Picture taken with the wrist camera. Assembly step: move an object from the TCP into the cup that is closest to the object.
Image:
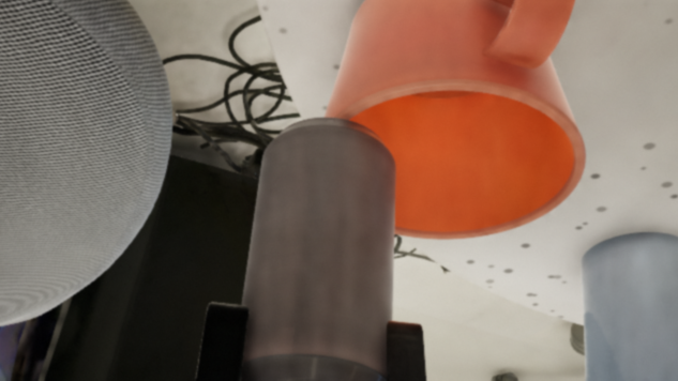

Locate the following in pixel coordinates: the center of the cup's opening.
(445, 173)

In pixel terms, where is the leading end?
(330, 152)

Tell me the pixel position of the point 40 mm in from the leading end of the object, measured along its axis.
(315, 329)

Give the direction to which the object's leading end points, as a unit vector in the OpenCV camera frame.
[0.06, -0.83, 0.55]

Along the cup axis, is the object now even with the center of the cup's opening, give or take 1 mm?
yes

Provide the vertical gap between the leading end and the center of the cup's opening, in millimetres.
0.1 mm

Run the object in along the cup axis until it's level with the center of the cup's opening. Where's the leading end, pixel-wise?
(330, 151)

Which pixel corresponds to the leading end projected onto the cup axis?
(445, 174)

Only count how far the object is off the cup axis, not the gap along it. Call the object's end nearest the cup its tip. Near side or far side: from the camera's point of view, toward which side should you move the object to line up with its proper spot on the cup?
Far side

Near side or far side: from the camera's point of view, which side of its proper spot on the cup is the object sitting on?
Near side

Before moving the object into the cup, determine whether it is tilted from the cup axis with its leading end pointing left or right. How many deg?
0°

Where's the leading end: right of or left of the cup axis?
left
